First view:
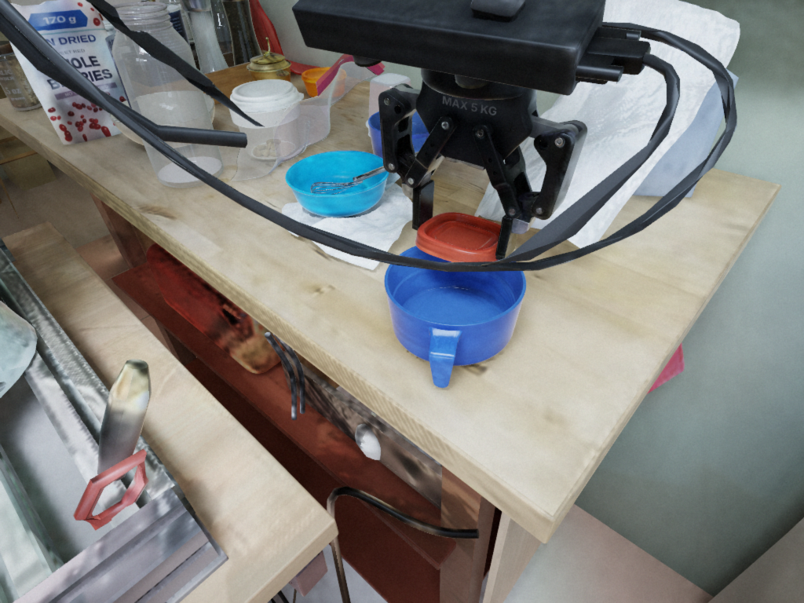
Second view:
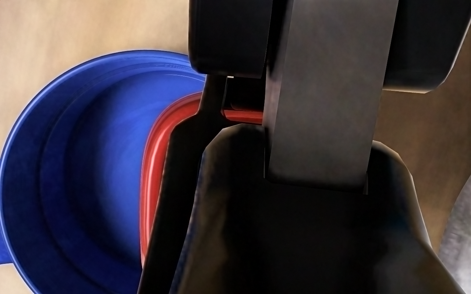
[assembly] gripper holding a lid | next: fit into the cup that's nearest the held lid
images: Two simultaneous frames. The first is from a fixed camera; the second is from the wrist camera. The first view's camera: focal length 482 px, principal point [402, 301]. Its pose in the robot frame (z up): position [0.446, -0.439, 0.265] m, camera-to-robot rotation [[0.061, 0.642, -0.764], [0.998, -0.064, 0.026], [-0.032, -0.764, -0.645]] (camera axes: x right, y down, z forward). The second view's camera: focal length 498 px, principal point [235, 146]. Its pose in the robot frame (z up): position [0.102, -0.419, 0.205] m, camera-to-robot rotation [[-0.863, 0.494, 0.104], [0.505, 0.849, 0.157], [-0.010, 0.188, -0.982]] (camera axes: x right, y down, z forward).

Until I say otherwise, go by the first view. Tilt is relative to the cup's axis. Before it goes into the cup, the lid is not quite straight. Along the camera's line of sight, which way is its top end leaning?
Away from the camera

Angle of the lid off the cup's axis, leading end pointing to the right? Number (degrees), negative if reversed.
-5.1

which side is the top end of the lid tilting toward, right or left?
right

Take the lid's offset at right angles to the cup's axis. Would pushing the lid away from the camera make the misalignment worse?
Yes

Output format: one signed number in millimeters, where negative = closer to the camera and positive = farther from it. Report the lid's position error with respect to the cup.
32.1

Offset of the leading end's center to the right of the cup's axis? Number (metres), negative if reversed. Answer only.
0.0056

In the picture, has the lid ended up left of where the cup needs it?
No
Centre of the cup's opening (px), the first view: [454, 277]
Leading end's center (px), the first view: [463, 244]
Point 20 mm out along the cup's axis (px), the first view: [455, 255]
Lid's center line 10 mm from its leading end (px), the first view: [465, 233]
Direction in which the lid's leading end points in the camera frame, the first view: [-0.07, 0.83, 0.56]
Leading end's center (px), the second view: [243, 200]
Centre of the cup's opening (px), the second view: [150, 208]
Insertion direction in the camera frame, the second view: [0.01, -0.19, 0.98]
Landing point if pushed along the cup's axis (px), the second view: [243, 192]
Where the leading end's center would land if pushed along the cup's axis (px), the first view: [462, 253]

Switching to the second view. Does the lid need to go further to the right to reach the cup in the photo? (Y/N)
N

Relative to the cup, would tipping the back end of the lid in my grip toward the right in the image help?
No

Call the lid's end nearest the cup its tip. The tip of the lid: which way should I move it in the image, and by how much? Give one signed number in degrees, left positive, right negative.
-8.6°
